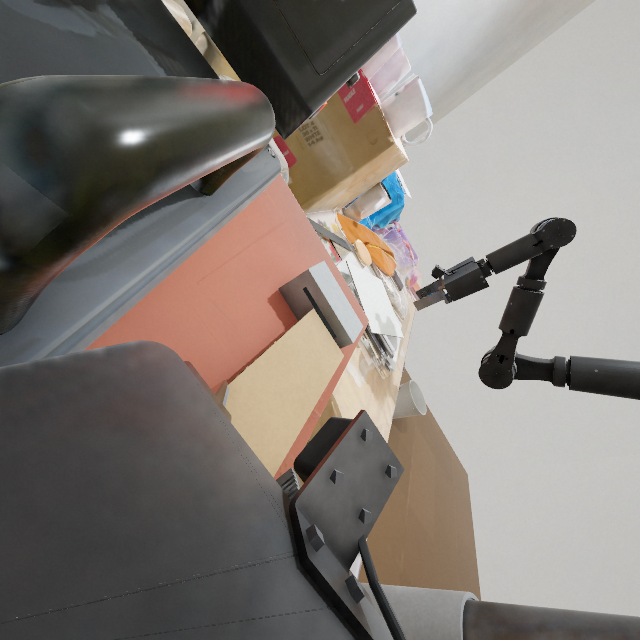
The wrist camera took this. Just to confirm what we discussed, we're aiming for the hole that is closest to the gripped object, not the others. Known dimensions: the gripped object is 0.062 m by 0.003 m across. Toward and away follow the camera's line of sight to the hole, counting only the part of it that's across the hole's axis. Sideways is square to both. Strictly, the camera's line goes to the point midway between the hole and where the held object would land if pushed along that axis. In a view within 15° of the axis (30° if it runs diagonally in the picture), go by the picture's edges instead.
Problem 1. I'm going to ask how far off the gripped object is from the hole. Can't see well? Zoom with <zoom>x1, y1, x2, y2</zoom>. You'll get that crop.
<zoom>170, 210, 420, 460</zoom>
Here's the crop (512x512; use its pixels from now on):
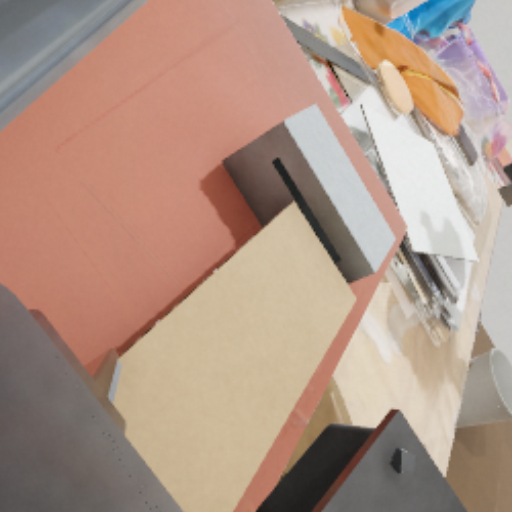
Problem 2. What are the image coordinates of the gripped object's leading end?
(323, 251)
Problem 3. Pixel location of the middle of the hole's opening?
(306, 211)
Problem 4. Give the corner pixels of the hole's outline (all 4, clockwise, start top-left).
(271, 161), (278, 157), (341, 259), (334, 263)
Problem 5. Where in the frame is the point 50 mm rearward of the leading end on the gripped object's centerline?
(287, 297)
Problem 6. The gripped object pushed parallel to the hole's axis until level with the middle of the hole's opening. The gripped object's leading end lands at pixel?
(328, 246)
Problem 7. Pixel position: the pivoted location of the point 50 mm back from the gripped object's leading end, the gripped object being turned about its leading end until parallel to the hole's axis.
(286, 296)
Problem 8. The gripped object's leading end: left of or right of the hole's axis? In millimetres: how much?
Right, 21.2 mm
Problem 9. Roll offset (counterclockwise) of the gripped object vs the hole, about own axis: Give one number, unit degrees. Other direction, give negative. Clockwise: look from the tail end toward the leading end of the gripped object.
1
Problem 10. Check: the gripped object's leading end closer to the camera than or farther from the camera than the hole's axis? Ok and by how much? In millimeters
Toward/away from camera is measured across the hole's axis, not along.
Farther, 6.6 mm
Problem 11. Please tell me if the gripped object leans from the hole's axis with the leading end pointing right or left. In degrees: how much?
Left, 1°
